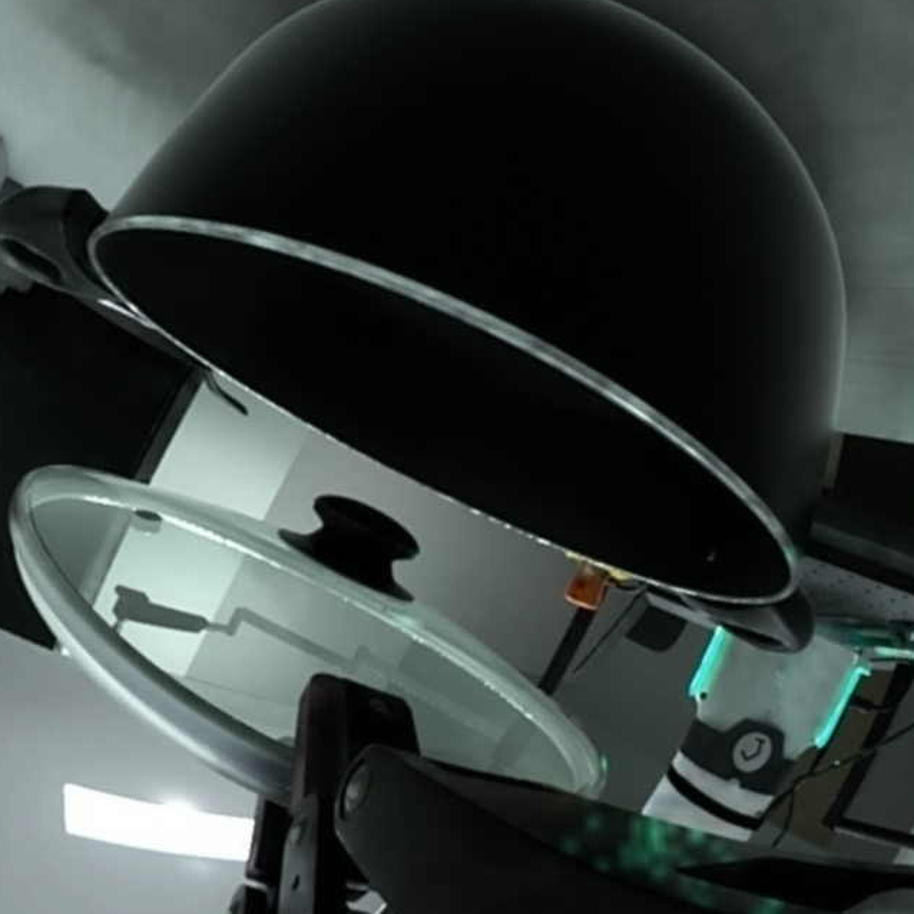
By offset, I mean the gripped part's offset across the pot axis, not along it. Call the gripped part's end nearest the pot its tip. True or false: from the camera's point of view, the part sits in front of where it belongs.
False

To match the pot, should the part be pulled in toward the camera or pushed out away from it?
Pulled in

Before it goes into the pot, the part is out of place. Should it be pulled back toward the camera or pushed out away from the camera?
Pulled back

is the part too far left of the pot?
yes

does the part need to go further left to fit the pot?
no

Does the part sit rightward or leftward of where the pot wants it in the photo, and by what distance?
Leftward, 6.1 mm
